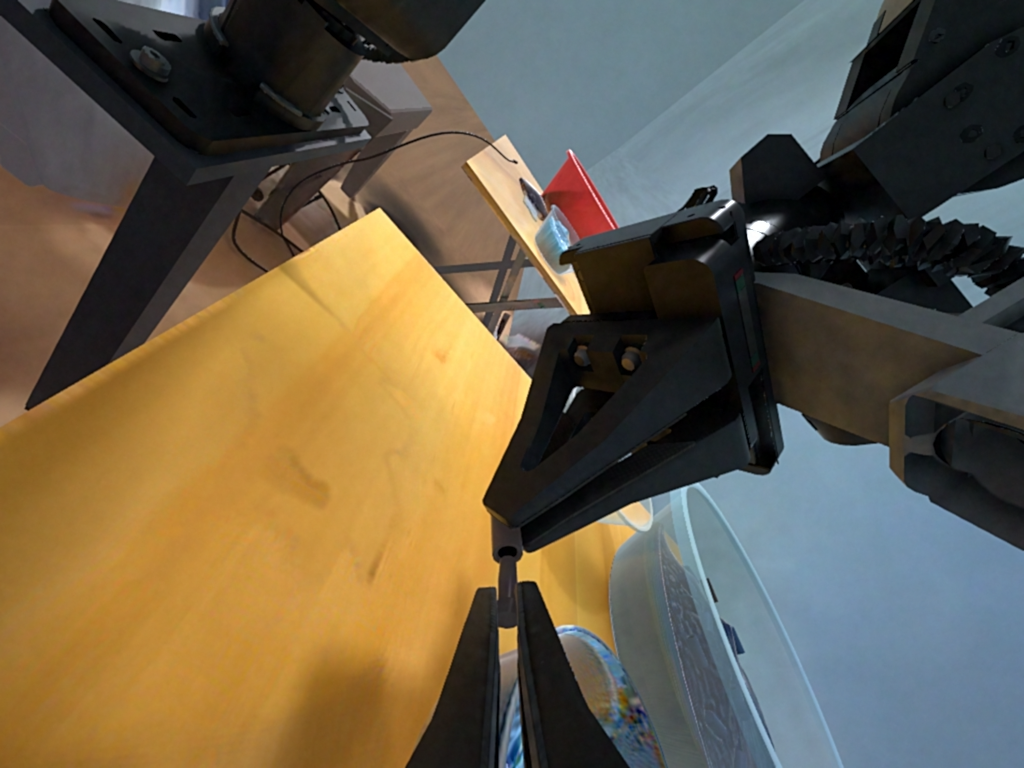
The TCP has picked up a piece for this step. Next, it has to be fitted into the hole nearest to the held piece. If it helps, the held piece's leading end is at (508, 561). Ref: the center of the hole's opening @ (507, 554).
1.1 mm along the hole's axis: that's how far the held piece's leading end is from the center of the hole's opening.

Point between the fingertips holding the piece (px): (506, 599)
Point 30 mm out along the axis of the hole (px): (515, 676)
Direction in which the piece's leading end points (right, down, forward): [0.01, -0.44, 0.90]
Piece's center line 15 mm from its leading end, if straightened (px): (511, 614)
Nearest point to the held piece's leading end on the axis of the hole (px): (507, 557)
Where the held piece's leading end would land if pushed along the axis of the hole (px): (507, 558)
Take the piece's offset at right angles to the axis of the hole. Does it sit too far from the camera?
Yes.
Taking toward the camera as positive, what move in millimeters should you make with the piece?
1.5 mm
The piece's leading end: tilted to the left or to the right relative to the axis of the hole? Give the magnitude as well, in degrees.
Right, 4°
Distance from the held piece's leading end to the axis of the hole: 1.5 mm
